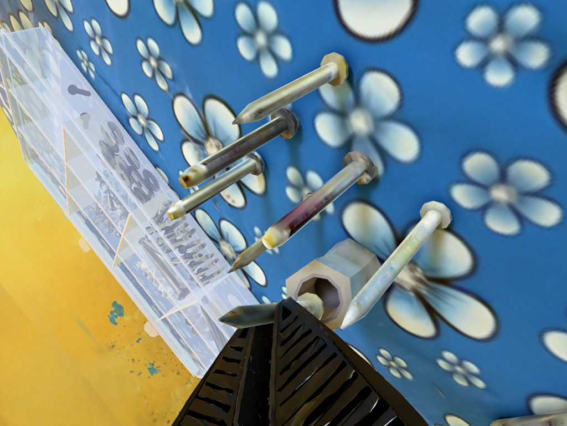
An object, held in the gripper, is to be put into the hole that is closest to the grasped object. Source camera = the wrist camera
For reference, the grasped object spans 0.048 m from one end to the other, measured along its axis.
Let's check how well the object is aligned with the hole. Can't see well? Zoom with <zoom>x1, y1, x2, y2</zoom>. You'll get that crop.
<zoom>240, 250, 370, 380</zoom>
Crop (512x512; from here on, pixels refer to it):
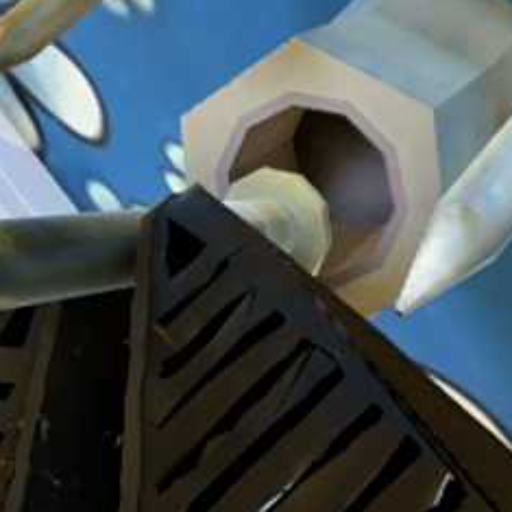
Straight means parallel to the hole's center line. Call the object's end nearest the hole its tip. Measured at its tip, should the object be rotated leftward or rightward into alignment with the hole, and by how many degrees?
Leftward, 5°
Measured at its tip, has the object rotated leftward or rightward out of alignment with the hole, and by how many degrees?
Rightward, 5°
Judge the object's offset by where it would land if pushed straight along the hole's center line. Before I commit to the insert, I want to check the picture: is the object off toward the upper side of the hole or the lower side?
It's off toward the lower side in the picture.
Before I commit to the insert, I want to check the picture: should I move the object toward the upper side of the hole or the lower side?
Move it toward the upper side in the picture.
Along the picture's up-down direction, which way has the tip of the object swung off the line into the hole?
Downward
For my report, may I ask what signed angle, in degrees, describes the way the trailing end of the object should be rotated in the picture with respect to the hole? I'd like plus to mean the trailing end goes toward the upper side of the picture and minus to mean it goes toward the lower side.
-9°
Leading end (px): (283, 227)
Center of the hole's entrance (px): (309, 190)
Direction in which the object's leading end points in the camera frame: [0.43, 0.18, 0.88]
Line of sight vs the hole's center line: 19°
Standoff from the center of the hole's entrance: 1.3 mm
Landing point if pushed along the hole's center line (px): (288, 224)
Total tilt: 10°
